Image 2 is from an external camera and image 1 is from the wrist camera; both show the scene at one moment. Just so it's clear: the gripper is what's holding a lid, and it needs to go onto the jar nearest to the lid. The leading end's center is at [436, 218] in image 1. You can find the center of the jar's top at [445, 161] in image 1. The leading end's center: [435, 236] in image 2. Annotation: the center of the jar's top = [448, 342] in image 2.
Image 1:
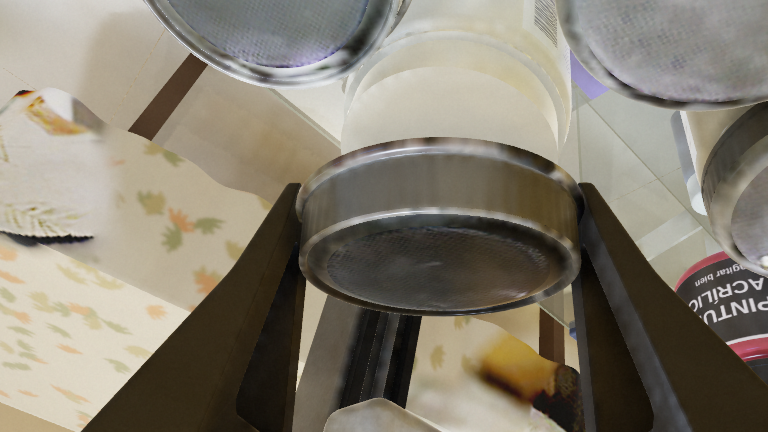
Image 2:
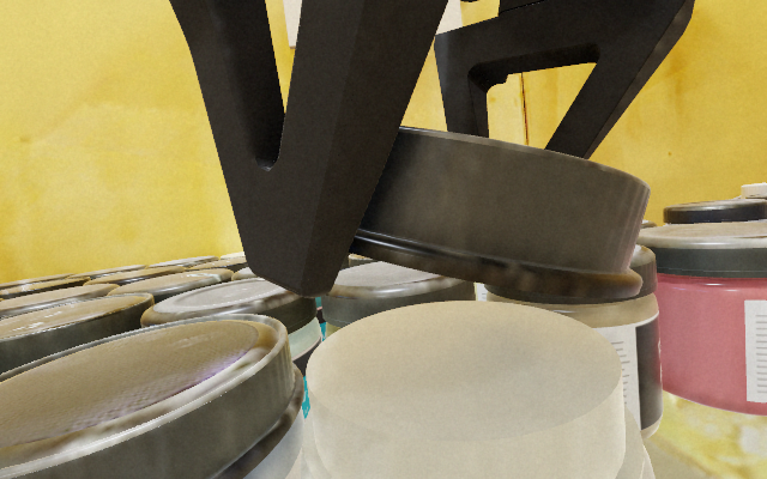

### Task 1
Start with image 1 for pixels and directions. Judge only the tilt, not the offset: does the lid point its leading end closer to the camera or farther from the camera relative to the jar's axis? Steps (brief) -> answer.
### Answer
If it were straight, the lid would be seen about 47° from end-on
It's seen about 63° from end-on
Its back end leans 63 - 47 = 16° farther from the camera, so its leading end points closer to the camera
Answer: Closer
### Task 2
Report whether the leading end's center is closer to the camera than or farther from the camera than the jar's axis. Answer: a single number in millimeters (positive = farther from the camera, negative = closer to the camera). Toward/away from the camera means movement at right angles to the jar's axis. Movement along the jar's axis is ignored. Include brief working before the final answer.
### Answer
Image 1: leading end at [436, 218], jar at [445, 161]
Image 2: leading end at [435, 236], jar at [448, 342]
Let g be the gap along the axis, d the offset away from image 1's camera, and s the offset to the right in image 1
s ≈ 0.5 mm
In image 1 it looks 14.6 mm out along the axis: 0.66 g + 0.75 d = 14.6
In image 2 it looks 21.7 mm out along the axis: 0.92 g - 0.24 d + 0.31 s = 21.7
Solving: g = 23.2 mm, d = -0.9 mm
Answer: -0.9
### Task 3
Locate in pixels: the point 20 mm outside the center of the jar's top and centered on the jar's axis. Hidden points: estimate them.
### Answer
[435, 211]
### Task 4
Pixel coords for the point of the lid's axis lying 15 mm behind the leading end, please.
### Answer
[436, 273]
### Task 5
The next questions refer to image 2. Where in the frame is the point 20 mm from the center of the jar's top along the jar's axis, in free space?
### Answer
[439, 251]
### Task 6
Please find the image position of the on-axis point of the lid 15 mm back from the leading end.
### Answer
[450, 166]
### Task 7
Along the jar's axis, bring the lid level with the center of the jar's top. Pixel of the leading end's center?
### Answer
[446, 340]
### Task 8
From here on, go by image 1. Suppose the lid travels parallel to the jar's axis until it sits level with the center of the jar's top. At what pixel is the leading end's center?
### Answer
[447, 159]
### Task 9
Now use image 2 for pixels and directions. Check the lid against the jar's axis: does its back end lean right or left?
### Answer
Right
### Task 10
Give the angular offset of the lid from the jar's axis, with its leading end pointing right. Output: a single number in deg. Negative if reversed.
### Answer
-18
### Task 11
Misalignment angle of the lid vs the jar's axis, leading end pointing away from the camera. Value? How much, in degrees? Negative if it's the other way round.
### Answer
1
